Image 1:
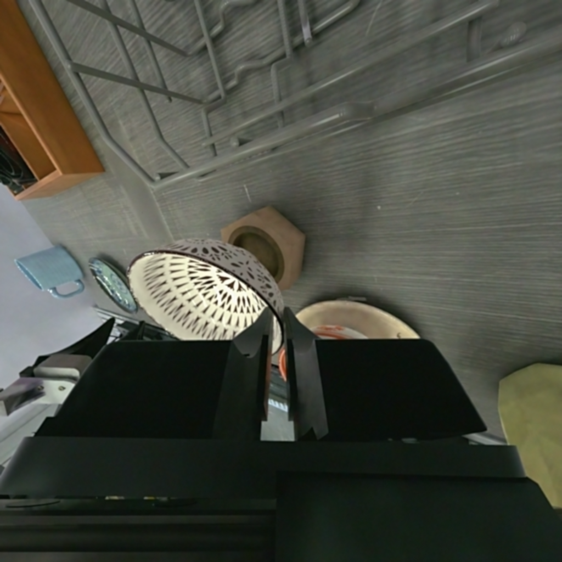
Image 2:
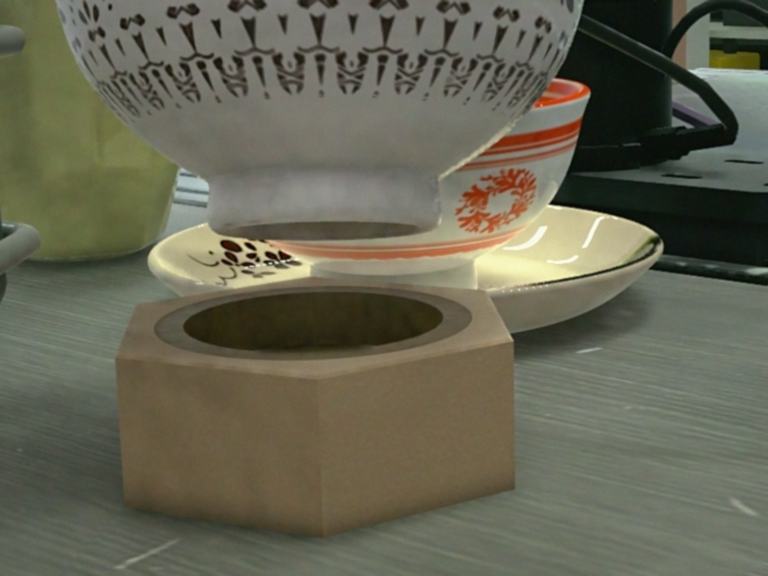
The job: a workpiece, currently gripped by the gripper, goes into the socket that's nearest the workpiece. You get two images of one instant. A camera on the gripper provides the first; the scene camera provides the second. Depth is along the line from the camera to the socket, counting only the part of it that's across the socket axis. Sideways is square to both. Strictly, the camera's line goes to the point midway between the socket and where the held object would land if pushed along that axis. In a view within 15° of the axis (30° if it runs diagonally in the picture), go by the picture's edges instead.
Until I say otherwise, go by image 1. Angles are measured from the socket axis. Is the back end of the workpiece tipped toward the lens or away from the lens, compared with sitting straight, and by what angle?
Toward the lens, 3°
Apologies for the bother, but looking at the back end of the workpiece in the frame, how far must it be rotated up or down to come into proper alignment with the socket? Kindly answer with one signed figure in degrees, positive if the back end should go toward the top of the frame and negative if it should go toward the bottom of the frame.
+15°
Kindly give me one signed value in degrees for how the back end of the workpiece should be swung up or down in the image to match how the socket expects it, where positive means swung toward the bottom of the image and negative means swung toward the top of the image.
-15°
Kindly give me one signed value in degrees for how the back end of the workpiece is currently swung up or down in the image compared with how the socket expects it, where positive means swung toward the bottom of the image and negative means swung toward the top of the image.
+15°
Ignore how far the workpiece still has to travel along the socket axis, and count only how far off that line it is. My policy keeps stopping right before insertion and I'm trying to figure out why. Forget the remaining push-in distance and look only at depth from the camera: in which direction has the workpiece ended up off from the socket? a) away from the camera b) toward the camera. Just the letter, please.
a
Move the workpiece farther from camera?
No
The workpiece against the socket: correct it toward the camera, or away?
toward the camera
